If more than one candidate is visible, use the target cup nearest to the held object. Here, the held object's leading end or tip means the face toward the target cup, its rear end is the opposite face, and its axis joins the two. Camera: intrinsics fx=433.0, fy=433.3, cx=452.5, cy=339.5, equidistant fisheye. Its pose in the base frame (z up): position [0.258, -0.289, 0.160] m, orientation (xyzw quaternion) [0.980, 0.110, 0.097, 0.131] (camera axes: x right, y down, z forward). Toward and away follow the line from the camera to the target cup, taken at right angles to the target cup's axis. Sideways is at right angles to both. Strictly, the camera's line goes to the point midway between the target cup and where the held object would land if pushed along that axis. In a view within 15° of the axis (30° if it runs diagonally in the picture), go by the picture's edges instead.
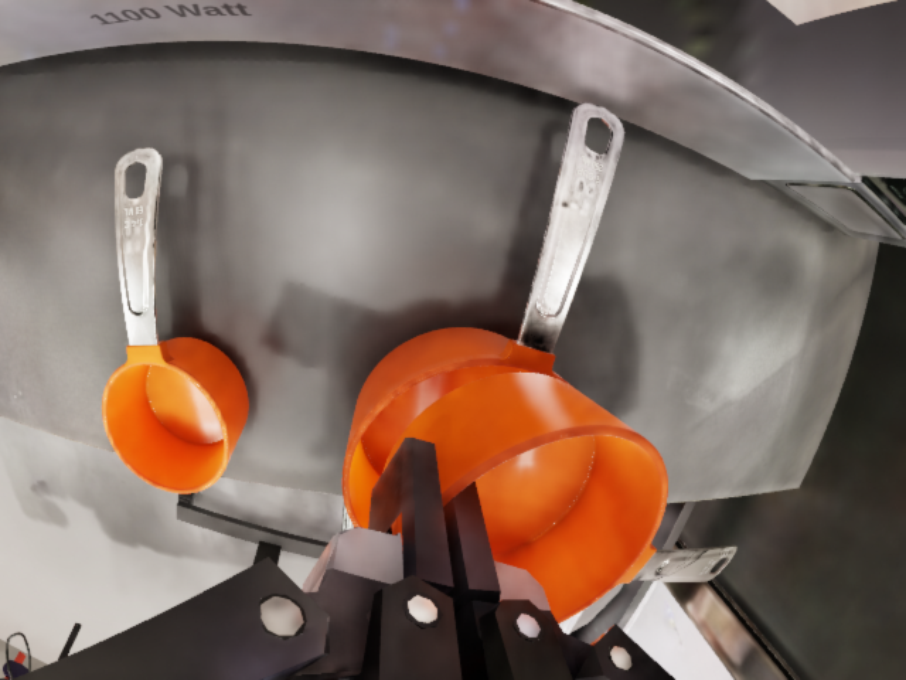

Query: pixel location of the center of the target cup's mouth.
(479, 486)

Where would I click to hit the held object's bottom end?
(497, 478)

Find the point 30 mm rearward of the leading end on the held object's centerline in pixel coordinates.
(539, 546)

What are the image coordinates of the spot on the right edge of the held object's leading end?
(596, 426)

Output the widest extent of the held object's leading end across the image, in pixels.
232 px

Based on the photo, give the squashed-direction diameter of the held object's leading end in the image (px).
170 px

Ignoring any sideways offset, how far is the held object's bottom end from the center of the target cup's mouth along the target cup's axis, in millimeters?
9.5 mm

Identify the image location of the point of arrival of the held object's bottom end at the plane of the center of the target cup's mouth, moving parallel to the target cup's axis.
(489, 461)

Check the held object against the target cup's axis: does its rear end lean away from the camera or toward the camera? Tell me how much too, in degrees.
Away, 5°

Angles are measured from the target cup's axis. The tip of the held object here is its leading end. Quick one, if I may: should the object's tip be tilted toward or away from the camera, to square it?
Away

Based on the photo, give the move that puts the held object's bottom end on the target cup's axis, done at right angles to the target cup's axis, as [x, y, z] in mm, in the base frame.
[-0.7, -9.9, 0.0]

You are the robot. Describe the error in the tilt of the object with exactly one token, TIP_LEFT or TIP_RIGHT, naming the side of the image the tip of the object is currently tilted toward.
TIP_LEFT

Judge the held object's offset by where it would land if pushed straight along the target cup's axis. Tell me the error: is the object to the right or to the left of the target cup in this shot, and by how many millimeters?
To the right, 6.1 millimeters

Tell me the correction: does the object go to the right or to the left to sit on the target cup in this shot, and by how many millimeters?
To the left, 6.1 millimeters

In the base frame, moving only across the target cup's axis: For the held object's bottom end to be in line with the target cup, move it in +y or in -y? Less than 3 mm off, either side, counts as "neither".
-y

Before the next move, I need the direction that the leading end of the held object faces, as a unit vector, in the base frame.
[-0.12, 0.02, -0.99]

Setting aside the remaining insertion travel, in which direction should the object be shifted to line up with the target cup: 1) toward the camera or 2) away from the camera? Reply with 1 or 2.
2

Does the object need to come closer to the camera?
No.
